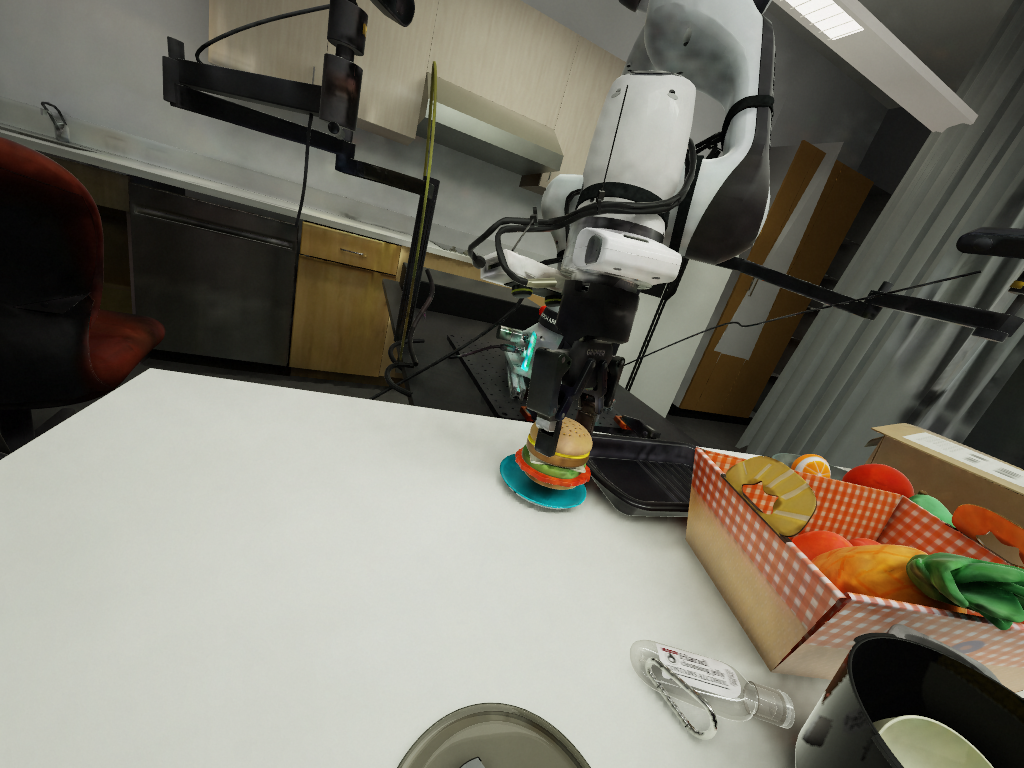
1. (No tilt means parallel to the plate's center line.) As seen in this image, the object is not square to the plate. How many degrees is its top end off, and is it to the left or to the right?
4.0 degrees, to the left

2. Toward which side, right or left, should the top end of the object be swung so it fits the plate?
right

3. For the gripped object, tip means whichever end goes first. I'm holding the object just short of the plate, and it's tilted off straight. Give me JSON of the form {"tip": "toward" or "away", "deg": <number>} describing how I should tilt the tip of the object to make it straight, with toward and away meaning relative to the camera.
{"tip": "away", "deg": 2.7}

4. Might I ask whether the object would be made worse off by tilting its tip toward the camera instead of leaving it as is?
Yes

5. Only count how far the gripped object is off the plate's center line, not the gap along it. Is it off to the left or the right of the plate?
right

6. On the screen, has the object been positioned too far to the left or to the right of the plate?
It has been positioned too far to the right.
